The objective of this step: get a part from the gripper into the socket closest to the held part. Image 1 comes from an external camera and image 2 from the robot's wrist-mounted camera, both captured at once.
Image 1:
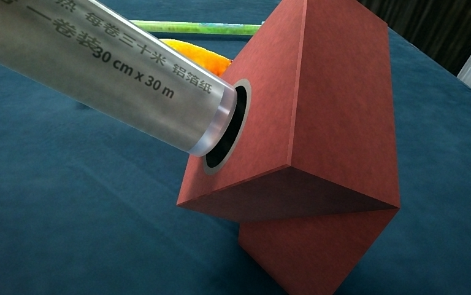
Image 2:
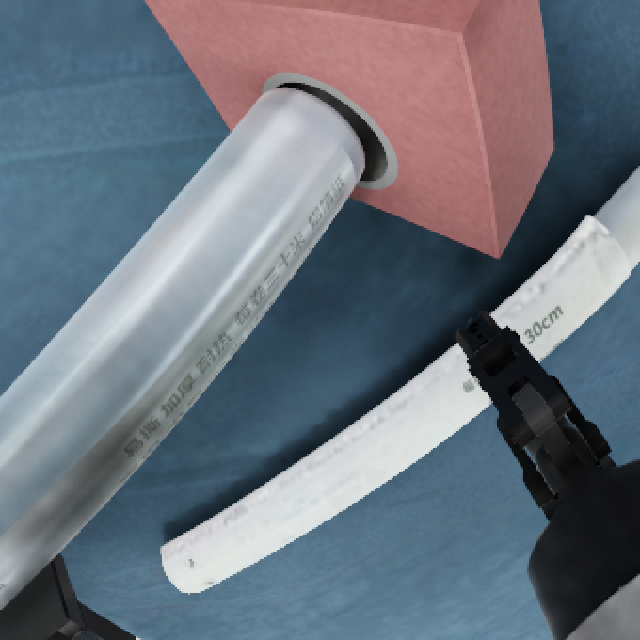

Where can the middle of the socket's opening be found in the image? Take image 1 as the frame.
(224, 126)
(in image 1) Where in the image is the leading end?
(216, 123)
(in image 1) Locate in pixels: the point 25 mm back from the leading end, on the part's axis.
(170, 97)
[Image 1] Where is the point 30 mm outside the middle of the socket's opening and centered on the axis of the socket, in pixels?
(164, 101)
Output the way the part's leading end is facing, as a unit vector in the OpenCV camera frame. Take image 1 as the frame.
[0.82, 0.43, 0.39]
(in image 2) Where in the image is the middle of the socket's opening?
(328, 133)
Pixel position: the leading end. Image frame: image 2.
(312, 134)
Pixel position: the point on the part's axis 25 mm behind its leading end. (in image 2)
(268, 193)
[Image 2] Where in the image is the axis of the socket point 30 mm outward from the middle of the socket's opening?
(272, 209)
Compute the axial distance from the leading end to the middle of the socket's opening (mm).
3 mm
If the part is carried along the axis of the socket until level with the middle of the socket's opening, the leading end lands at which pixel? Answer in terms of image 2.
(317, 126)
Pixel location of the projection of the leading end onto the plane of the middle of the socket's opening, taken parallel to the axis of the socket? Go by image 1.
(222, 125)
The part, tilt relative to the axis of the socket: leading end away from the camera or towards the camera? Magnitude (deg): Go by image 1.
away, 1°
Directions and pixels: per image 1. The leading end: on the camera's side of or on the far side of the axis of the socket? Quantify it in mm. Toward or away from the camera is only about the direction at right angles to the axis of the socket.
far side, 4 mm
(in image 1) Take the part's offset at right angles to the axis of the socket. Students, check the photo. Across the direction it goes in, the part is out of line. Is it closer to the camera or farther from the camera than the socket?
Farther
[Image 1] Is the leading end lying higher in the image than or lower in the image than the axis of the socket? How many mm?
0 mm
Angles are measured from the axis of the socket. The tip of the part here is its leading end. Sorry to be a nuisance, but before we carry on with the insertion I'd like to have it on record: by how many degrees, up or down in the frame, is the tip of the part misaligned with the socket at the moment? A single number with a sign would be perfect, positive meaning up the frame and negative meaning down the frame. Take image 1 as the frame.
-6°
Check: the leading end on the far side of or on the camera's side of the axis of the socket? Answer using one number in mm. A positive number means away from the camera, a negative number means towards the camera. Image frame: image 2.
1
